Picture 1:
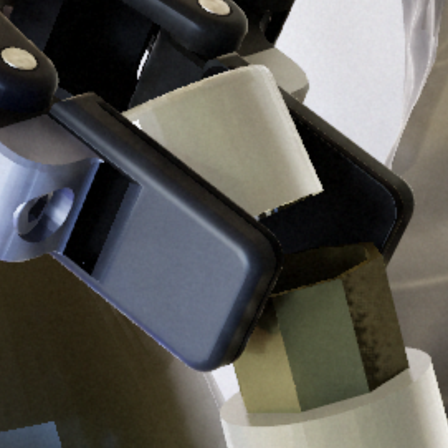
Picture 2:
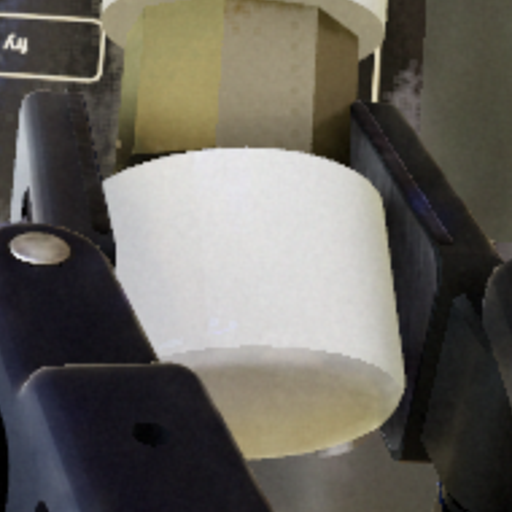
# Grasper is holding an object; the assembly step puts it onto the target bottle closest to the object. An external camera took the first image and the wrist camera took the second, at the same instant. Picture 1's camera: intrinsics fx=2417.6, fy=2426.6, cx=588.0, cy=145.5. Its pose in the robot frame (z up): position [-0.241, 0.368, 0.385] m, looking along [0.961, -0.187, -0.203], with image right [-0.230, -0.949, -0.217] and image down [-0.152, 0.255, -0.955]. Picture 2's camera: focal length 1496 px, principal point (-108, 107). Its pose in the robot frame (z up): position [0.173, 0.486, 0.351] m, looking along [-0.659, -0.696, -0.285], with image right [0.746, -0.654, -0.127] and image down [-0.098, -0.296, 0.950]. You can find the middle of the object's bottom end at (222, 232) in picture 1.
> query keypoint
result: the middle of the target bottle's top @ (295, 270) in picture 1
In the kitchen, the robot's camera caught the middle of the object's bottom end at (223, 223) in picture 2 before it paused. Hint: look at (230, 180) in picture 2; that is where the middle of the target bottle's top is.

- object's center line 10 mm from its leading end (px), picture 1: (195, 167)
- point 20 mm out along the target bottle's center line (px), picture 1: (261, 134)
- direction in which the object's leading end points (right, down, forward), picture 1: [0.39, 0.92, 0.00]
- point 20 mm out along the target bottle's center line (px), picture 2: (219, 365)
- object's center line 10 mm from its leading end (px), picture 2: (232, 315)
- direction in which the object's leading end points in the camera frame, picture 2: [0.04, -0.85, 0.52]
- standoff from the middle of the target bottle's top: 0.71 cm
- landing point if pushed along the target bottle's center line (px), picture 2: (228, 156)
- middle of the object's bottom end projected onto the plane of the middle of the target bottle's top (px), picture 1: (234, 279)
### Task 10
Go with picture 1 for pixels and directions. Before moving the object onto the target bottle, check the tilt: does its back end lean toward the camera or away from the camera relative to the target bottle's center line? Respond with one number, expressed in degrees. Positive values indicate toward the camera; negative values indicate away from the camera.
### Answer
-13
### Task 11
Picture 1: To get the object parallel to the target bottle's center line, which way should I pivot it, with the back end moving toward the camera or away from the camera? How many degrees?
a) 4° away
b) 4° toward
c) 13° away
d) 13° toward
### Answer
d
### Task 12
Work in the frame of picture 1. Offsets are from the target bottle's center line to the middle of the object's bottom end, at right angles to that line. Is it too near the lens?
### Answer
No
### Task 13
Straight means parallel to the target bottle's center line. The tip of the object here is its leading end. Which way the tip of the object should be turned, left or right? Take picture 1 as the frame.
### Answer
It should be turned to the left.
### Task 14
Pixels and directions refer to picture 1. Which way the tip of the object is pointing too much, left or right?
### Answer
It points too much to the right.
